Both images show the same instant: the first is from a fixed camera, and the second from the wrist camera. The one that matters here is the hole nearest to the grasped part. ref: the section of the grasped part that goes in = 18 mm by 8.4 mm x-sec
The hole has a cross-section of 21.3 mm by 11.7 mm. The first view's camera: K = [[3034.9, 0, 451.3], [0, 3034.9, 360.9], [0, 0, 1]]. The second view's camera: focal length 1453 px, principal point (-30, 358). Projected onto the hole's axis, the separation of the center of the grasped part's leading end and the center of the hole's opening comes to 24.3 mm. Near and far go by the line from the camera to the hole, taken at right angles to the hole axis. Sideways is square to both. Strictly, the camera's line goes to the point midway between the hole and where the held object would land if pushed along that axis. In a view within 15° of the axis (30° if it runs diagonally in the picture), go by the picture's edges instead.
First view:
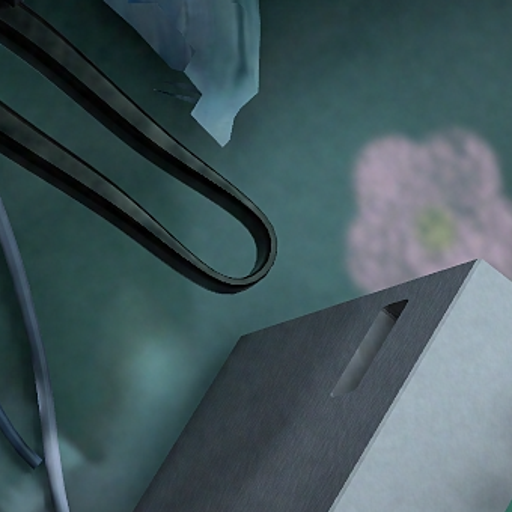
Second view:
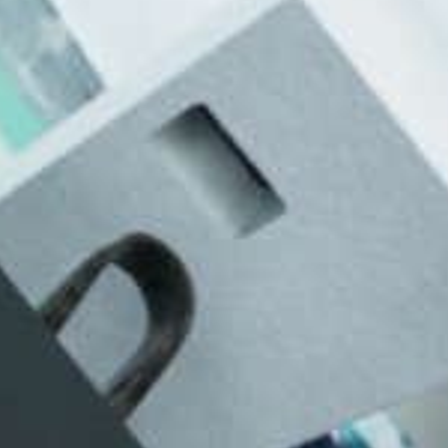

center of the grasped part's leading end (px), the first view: (264, 274)
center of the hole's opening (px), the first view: (369, 348)
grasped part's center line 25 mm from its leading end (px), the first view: (155, 190)
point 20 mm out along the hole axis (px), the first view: (285, 284)
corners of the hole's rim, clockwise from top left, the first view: (383, 306), (410, 297), (354, 391), (327, 398)
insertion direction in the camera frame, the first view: [0.76, 0.58, 0.31]
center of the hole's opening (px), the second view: (217, 173)
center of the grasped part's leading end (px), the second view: (159, 265)
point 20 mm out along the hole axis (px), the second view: (169, 244)
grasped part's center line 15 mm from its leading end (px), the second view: (106, 327)
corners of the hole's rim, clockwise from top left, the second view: (144, 137), (200, 99), (291, 210), (232, 244)
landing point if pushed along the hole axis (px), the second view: (218, 178)
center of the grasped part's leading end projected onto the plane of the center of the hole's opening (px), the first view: (366, 351)
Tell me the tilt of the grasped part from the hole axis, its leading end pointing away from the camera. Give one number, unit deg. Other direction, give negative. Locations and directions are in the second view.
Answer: -5
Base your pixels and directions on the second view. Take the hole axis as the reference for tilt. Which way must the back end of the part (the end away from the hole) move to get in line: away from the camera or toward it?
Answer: Toward it
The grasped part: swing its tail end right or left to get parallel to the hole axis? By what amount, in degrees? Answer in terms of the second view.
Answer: right, 5°
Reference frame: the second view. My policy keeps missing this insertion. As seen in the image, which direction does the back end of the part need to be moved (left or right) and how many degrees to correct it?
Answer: Right, 5 degrees
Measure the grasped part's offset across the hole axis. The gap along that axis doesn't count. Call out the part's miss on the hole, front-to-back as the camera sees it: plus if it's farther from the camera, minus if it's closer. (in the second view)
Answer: +0.6 mm
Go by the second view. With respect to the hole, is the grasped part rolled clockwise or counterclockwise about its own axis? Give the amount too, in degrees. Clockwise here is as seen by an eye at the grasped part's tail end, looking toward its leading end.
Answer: clockwise, 2°
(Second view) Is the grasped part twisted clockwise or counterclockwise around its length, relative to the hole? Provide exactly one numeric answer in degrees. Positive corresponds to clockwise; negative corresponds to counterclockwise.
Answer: +2
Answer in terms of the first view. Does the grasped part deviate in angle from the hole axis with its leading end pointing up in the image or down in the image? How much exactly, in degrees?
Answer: 0°
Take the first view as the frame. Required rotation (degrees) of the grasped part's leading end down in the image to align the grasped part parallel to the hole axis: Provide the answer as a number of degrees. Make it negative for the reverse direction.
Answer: 0
